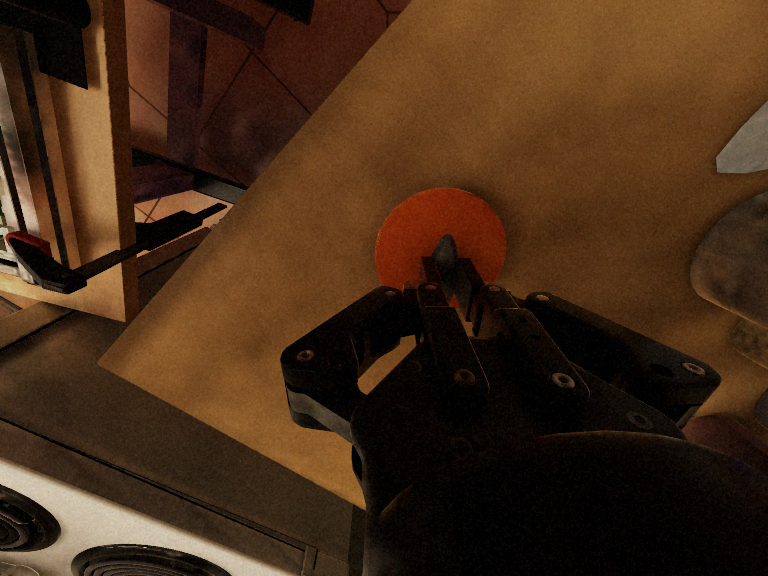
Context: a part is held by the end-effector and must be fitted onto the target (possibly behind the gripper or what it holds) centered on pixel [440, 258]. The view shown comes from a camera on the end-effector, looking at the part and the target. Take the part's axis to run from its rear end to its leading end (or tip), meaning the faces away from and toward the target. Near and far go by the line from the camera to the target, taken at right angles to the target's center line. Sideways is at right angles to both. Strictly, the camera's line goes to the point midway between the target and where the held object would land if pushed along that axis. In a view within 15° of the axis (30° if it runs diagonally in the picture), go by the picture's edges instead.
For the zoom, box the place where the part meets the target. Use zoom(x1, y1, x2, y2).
zoom(330, 170, 620, 460)
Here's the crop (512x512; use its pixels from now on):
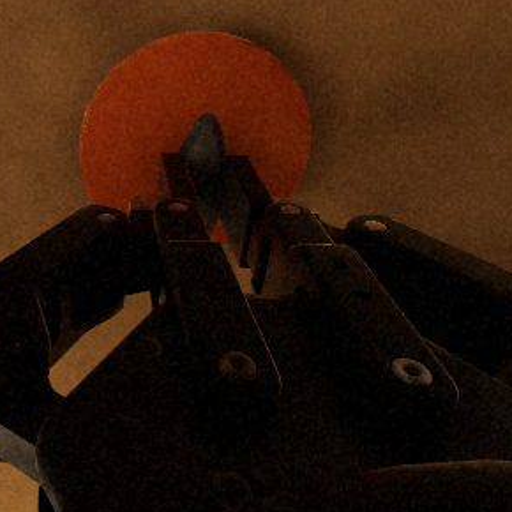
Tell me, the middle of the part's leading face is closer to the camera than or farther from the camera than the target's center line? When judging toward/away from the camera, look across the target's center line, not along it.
Farther
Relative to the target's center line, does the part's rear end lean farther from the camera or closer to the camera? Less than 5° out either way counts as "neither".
neither
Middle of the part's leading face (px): (197, 184)
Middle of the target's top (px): (194, 155)
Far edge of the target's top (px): (234, 244)
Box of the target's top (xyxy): [78, 34, 311, 253]
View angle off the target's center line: 23.4°
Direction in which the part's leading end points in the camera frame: [0.02, -0.43, 0.90]
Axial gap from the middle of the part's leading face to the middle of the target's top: 0.9 mm
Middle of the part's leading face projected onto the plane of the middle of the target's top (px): (197, 183)
